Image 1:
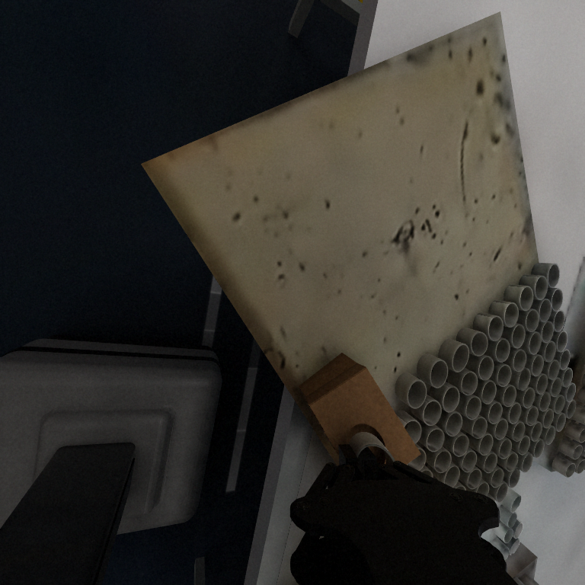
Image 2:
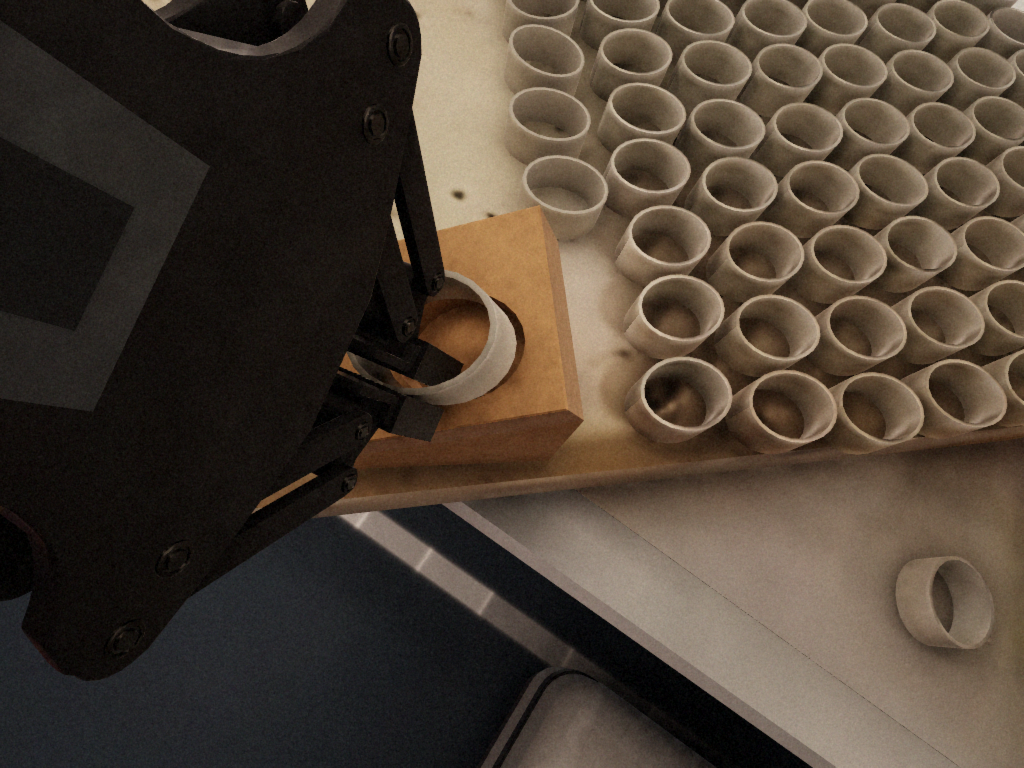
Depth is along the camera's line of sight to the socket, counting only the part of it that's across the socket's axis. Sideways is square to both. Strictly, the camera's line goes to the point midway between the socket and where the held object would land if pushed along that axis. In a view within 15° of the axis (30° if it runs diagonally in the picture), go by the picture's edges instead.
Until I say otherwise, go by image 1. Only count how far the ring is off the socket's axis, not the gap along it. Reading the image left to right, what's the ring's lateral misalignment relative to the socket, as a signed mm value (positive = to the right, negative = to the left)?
-2 mm
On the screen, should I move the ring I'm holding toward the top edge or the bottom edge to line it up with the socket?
top
